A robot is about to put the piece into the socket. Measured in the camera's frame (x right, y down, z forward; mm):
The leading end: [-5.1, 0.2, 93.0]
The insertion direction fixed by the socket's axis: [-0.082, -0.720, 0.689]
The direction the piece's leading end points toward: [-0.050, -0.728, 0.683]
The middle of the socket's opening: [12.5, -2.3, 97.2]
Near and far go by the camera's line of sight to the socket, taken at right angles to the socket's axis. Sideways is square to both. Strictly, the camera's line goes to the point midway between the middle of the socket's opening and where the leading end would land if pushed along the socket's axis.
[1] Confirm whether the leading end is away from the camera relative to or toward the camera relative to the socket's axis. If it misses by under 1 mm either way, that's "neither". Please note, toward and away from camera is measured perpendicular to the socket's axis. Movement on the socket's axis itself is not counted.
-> toward
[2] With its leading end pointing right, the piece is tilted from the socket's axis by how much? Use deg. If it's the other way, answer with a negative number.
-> 2
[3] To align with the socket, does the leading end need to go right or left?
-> right
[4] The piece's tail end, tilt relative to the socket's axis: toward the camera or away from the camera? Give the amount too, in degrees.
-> 0°
